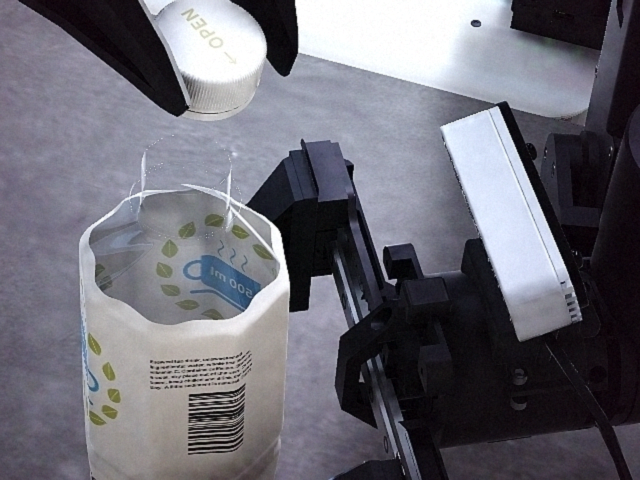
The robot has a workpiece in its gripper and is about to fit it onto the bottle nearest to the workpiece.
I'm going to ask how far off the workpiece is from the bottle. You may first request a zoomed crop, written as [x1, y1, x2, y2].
[30, 0, 330, 300]
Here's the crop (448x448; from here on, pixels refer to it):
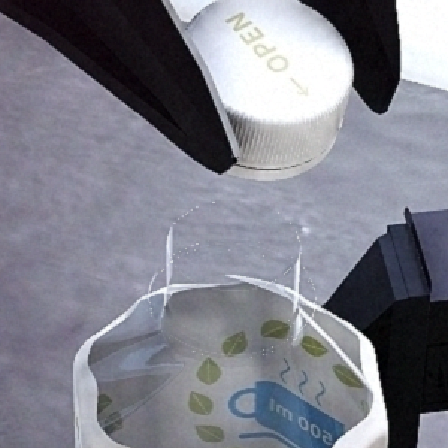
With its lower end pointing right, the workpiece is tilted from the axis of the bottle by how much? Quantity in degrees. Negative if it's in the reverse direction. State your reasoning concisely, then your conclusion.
Lower end at (254, 112)
10 mm back along its center line: (263, 75)
If it were straight, that would be at (255, 67)
The difference has a component of 8.0 px right
At about 5.86 px/mm, that's 8.0 / 5.86 = 1.4 mm
Its back end leans asin(1.4 / 10) = 8° that way, so its lower end points left
=> -8
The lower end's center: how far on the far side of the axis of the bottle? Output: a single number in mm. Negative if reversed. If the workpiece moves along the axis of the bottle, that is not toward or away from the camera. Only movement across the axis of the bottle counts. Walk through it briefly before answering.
Lower end at (254, 112), bottle at (233, 243)
Gap along the axis ≈ 31.9 mm
Pushed straight on, it lands at (249, 246)
Its miss has a component of 2.1 px closer to the camera
Scale that way ≈ 3.71 px/mm
Offset = 2.1 / 3.71 = 0.6 mm
=> -0.6
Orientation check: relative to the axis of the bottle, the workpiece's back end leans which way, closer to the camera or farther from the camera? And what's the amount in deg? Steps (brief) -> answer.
Lower end at (254, 112)
10 mm back along its center line: (263, 75)
If it were straight, that would be at (255, 67)
The difference has a component of 7.2 px closer to the camera
At about 3.69 px/mm, that's 7.2 / 3.69 = 2.0 mm
Its back end leans asin(2.0 / 10) = 12° that way, so its lower end points farther from the camera
=> 12° closer
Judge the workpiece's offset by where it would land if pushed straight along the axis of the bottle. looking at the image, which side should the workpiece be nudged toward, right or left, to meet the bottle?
left
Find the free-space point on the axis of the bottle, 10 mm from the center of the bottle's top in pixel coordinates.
(235, 203)
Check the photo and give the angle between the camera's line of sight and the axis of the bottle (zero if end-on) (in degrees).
47
